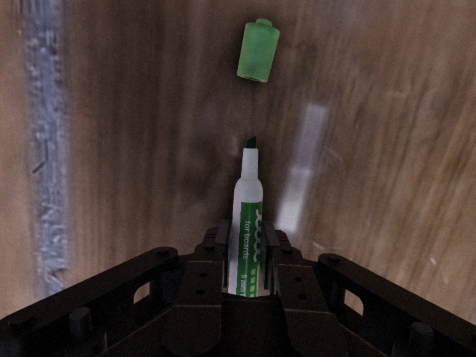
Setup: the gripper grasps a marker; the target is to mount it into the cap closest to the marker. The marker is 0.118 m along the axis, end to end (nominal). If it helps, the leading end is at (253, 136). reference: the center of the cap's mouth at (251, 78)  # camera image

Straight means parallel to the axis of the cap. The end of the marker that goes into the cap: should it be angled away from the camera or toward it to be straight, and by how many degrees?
Toward the camera, 7°
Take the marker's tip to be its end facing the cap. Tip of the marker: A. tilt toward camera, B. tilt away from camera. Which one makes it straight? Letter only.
A
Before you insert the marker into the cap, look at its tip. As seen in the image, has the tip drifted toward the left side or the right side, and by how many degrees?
The left side, 10 degrees
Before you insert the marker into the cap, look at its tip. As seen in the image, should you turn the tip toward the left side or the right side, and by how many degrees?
The right side, 10 degrees
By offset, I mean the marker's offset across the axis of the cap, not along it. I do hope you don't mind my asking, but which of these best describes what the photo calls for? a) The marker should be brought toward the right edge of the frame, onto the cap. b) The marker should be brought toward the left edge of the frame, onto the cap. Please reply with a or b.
b
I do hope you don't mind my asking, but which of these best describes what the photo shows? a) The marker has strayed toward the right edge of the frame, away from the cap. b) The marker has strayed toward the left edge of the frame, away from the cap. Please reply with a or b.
a
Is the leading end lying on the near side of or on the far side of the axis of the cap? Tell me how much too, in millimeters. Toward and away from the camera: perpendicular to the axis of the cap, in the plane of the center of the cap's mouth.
Unclear from this view: probably between 6 mm to the near side and 17 mm to the far side. A closer look or another angle would help.
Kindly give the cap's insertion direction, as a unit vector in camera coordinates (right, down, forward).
[0.21, -0.94, -0.28]
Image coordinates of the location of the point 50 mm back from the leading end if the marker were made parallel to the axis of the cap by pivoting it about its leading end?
(233, 218)
